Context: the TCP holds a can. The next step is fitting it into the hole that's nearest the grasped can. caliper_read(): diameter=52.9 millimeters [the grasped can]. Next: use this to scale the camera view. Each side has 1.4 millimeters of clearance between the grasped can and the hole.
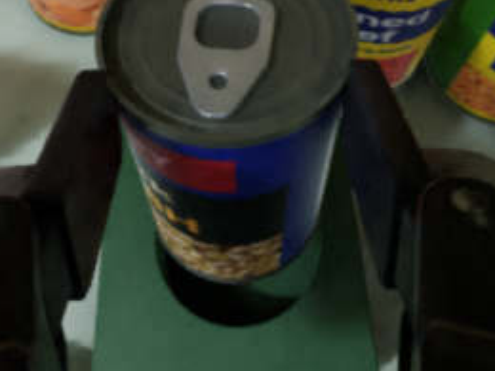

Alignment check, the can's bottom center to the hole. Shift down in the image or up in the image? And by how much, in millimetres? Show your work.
Bottom at [236, 196], hole at [238, 234]
Gap along the axis ≈ 18.6 mm
Pushed straight in, it lands at [238, 212]
Its miss has a component of 22.3 px up in the image
Scale that way ≈ 3.01 px/mm
Offset = 22.3 / 3.01 = 7.4 mm
So: 7.4 mm down

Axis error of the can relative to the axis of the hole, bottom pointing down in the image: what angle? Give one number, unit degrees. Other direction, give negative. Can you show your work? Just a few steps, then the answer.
Bottom at [236, 196]
50 mm back along its center line: [231, 110]
If it were straight, that would be at [232, 135]
The difference has a component of 25.7 px up in the image
At about 3.82 px/mm, that's 25.7 / 3.82 = 6.7 mm
Its top leans asin(6.7 / 50) = 8° that way, so its bottom points down in the image
So: 8
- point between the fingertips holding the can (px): [230, 98]
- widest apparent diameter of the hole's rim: 172 px
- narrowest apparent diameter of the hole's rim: 166 px
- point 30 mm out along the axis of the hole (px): [236, 210]
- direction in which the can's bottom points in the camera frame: [0.02, 0.63, 0.77]
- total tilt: 8 degrees
